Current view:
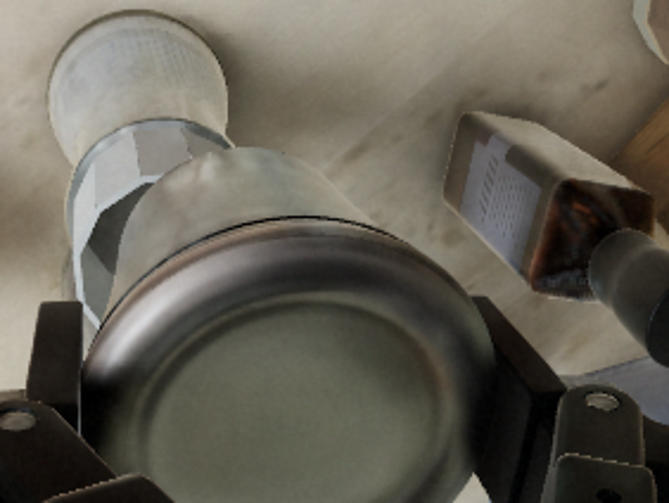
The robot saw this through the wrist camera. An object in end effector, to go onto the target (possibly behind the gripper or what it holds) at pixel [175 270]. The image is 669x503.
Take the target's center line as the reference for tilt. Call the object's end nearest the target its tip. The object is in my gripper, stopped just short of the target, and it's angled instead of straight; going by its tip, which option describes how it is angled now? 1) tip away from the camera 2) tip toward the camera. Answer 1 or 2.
2
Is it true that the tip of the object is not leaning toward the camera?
No
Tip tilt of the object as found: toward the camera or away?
As found, the tip is tilted 3.4° toward the camera.
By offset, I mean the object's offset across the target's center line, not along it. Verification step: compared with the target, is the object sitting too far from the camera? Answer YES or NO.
NO
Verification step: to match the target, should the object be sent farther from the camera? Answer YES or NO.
YES
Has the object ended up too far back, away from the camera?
No
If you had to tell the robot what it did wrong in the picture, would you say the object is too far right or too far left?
I'd say it's too far right.
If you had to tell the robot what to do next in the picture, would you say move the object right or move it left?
I'd say move it left.
